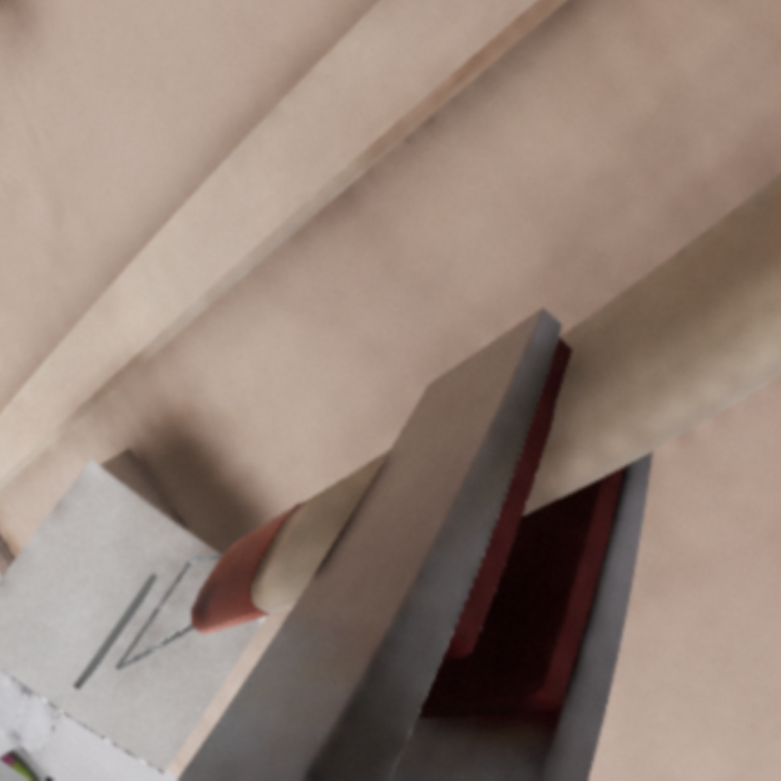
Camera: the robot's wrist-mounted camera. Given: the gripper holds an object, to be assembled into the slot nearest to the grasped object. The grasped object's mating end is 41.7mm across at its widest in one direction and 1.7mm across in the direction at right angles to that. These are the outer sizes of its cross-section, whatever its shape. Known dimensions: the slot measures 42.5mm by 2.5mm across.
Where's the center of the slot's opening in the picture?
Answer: (116, 632)
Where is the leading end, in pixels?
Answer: (154, 613)
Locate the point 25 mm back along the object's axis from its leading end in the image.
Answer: (186, 600)
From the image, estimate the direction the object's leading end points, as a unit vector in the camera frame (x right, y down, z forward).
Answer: [-0.54, 0.57, 0.62]
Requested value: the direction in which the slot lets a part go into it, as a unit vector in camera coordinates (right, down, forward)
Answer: [-0.42, 0.43, 0.80]
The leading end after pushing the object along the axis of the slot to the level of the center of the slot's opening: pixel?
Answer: (149, 611)
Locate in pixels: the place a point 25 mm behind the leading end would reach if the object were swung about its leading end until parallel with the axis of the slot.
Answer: (171, 620)
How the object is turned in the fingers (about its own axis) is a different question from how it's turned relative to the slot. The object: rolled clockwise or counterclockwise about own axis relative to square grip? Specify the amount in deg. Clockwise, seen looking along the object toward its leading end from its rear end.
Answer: clockwise, 1°
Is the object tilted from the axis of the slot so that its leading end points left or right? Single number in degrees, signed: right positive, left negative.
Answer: -9
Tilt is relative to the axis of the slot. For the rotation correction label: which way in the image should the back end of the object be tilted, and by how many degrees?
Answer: Left, 9°
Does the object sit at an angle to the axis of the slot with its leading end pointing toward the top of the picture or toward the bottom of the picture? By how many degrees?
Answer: down, 12°
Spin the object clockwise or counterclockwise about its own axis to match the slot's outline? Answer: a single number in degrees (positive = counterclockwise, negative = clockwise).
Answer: 3
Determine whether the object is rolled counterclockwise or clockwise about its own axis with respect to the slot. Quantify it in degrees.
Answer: clockwise, 3°
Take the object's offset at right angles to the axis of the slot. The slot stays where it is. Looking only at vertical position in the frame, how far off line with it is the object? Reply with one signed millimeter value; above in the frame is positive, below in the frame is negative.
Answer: +7 mm
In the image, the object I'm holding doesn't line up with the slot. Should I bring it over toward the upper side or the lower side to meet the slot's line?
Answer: lower
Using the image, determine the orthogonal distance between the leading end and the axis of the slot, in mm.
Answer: 12 mm
